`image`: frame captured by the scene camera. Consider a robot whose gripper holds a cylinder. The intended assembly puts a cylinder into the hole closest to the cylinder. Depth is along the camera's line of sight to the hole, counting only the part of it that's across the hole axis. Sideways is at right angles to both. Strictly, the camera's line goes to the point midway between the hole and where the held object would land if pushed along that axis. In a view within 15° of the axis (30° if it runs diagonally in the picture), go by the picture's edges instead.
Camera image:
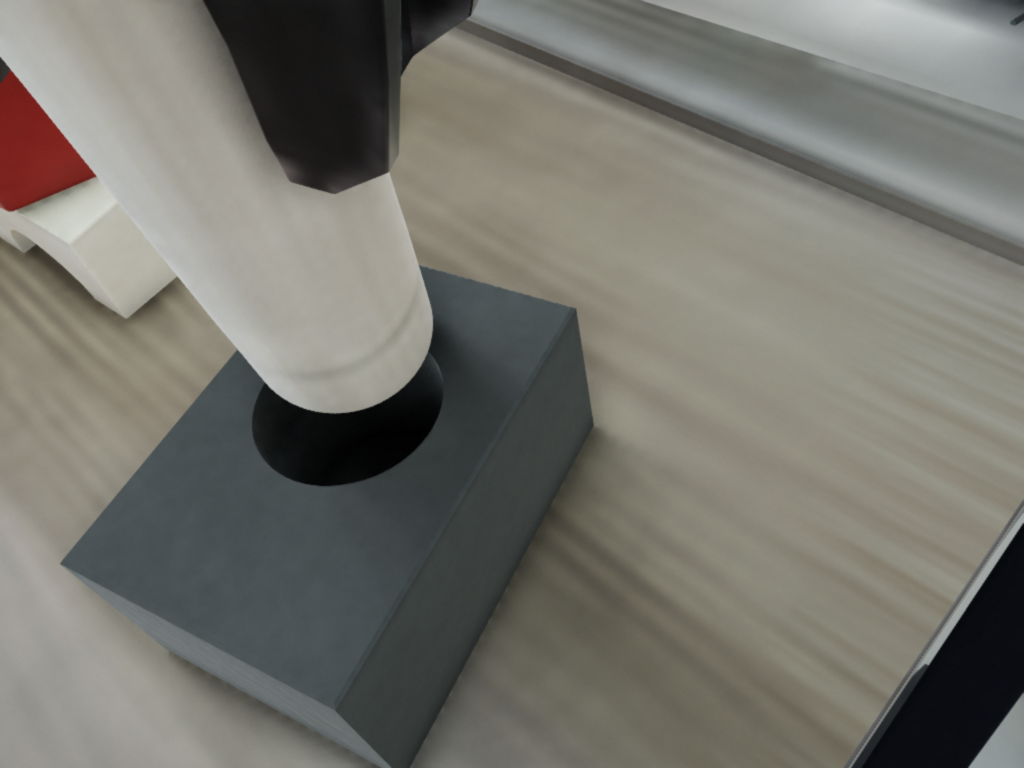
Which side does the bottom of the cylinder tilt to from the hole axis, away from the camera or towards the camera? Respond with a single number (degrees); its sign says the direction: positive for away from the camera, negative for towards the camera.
17
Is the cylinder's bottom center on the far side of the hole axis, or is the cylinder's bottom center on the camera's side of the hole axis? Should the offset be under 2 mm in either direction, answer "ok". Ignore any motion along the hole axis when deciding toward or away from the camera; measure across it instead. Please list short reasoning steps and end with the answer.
Bottom at (342, 329), hole at (347, 401)
Gap along the axis ≈ 7.9 mm
Pushed straight in, it lands at (356, 360)
Its miss has a component of 33.4 px away from the camera
Scale that way ≈ 4.51 px/mm
Offset = 33.4 / 4.51 = 7.4 mm
Answer: Far side
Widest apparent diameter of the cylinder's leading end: 185 px
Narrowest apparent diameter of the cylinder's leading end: 161 px
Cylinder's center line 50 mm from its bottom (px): (241, 133)
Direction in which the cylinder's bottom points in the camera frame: [0.04, 0.37, 0.93]
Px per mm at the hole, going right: 6.3
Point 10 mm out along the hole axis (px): (327, 363)
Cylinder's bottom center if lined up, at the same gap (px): (331, 372)
